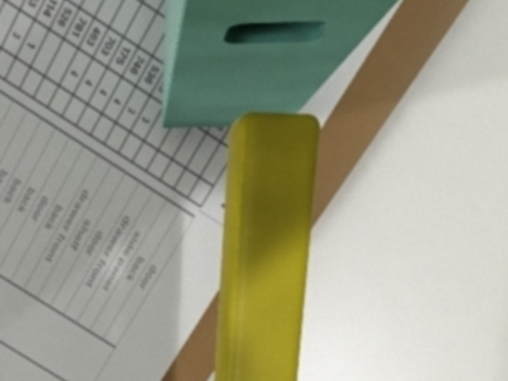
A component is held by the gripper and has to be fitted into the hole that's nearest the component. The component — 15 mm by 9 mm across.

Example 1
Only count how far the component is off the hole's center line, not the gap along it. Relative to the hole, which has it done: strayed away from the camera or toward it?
away
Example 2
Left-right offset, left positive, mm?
-1 mm
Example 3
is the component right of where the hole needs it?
yes
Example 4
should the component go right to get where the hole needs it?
no
